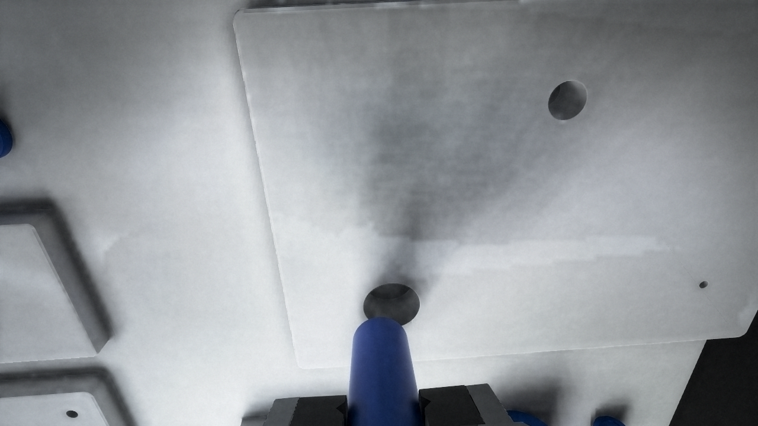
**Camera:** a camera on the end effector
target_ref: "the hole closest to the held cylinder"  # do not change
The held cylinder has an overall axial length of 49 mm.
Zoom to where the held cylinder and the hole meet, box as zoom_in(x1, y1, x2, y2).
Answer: zoom_in(290, 226, 490, 426)
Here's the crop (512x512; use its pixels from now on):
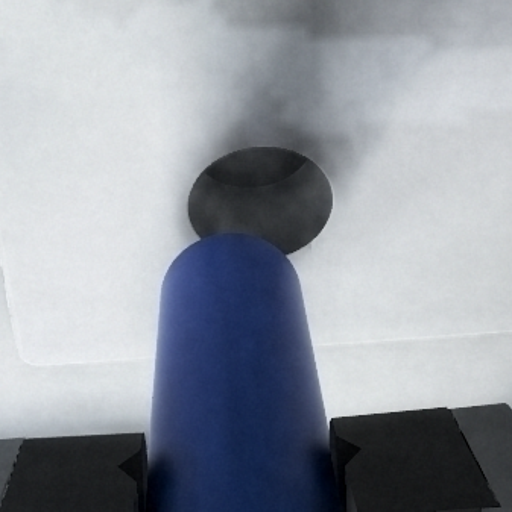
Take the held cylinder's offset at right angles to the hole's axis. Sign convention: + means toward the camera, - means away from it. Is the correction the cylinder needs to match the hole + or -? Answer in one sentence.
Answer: The correction is +.
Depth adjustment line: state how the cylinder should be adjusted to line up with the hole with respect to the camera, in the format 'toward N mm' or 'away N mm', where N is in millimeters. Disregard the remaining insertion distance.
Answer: toward 7 mm
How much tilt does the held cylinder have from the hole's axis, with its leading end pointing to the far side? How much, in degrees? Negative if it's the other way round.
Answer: 17
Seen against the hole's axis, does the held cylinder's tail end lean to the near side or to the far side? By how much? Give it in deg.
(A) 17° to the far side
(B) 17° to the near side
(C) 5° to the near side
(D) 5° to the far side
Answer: B
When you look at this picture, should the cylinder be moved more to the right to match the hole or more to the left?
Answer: right
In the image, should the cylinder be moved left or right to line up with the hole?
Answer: Right
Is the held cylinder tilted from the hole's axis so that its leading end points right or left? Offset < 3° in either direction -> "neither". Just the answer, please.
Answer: neither
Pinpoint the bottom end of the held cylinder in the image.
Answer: [231, 296]
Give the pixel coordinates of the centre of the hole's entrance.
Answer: [260, 205]
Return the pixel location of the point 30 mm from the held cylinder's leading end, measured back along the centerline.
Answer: [241, 471]
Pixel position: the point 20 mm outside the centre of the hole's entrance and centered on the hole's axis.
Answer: [277, 337]
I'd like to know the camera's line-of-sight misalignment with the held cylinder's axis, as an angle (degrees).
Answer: 28°
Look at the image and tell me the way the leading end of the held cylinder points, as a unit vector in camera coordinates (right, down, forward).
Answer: [-0.03, -0.18, 0.98]
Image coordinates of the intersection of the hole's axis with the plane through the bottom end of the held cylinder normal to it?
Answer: [265, 247]
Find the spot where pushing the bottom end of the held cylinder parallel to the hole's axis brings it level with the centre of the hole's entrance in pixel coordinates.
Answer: [227, 253]
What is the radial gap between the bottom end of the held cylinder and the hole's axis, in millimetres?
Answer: 8 mm
